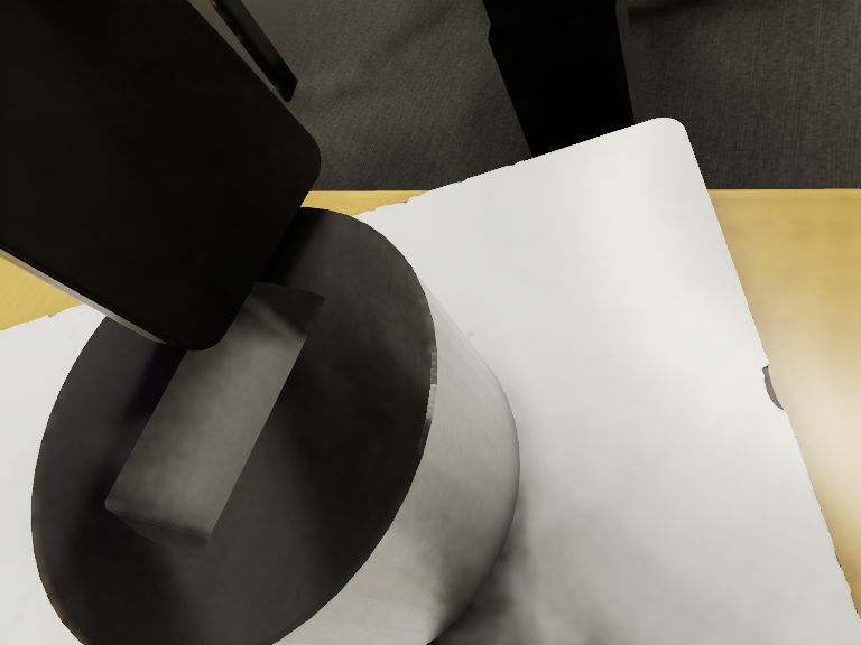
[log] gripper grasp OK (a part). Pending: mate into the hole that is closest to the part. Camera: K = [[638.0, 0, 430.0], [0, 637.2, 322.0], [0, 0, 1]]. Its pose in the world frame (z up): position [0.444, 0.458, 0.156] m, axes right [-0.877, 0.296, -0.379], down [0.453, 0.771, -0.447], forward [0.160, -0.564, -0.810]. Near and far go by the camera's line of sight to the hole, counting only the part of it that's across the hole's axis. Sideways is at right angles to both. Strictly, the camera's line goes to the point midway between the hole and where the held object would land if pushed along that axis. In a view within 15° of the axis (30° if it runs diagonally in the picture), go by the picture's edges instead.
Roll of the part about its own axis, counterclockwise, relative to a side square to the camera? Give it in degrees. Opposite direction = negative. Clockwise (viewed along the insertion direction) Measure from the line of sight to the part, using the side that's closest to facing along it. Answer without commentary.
16

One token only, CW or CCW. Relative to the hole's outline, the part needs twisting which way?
CCW

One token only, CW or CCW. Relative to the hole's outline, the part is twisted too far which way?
CW

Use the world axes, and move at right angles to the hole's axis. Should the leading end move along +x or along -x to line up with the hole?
+x

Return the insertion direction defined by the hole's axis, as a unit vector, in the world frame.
[0.00, 0.00, -1.00]

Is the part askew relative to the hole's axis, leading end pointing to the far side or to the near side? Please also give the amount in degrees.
Near side, 10°

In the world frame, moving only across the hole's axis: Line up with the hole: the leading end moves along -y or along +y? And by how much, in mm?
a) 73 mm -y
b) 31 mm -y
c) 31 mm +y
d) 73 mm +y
c

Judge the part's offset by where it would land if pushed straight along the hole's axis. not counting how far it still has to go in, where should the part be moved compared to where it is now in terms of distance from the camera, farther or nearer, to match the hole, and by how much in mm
nearer, 18 mm
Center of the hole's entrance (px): (214,401)
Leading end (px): (241,249)
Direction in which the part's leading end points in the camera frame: [0.52, 0.49, 0.70]
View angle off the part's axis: 62°
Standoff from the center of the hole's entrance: 3 mm
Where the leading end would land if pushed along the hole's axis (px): (250,257)
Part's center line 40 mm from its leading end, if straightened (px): (93,121)
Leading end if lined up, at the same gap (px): (203,396)
